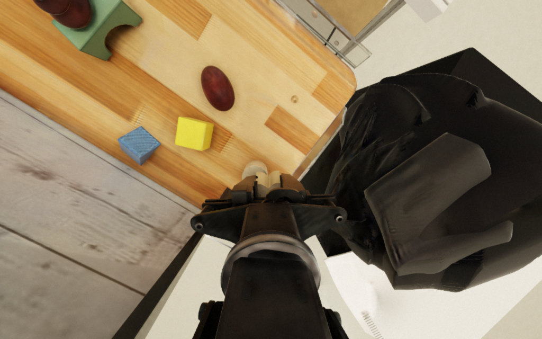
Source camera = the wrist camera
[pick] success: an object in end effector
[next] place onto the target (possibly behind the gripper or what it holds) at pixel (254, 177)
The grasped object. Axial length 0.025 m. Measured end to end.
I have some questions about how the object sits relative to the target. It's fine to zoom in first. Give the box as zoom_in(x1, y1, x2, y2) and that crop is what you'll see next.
zoom_in(210, 120, 310, 220)
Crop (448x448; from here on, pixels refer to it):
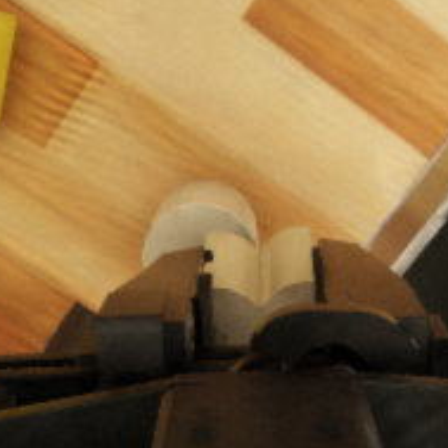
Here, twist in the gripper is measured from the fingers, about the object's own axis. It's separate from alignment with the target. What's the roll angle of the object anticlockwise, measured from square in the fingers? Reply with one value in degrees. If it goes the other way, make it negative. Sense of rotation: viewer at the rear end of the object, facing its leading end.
2
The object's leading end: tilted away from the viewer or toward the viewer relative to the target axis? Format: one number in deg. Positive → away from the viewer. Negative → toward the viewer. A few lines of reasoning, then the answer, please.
If it were straight, the object would be seen about 18° from end-on
It's seen about 29° from end-on
Its rear end leans 29 - 18 = 11° away from the viewer, so its leading end points toward the viewer
So: -11
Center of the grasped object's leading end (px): (260, 276)
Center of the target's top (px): (200, 259)
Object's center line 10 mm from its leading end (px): (261, 298)
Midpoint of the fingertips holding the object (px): (260, 287)
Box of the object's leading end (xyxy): [203, 224, 314, 324]
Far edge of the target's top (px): (197, 314)
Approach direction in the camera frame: [-0.03, -0.24, 0.97]
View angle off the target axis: 17°
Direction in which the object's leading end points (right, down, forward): [-0.03, -0.42, 0.91]
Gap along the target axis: 13.7 mm
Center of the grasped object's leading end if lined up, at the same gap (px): (197, 276)
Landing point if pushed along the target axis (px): (259, 259)
